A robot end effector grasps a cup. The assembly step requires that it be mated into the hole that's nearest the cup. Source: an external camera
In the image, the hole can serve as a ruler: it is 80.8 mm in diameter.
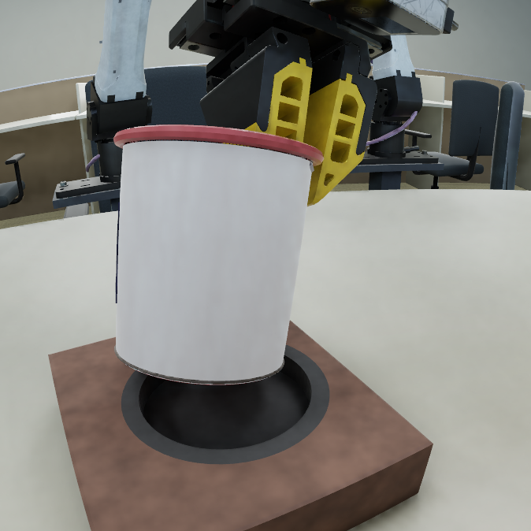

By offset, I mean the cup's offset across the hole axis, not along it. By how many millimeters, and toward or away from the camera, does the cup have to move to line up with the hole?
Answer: 11.3 mm toward the camera.
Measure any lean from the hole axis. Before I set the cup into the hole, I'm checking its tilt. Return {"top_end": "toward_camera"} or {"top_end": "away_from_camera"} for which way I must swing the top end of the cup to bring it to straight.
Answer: {"top_end": "toward_camera"}
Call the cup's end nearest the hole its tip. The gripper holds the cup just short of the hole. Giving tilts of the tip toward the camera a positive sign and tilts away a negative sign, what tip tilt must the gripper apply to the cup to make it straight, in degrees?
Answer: -14.9°
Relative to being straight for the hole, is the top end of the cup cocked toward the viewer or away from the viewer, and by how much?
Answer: Away from the viewer, 14.9°
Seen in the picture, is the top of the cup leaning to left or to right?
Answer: right
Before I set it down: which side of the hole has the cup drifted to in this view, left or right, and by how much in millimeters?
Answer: Left, 10.6 millimeters
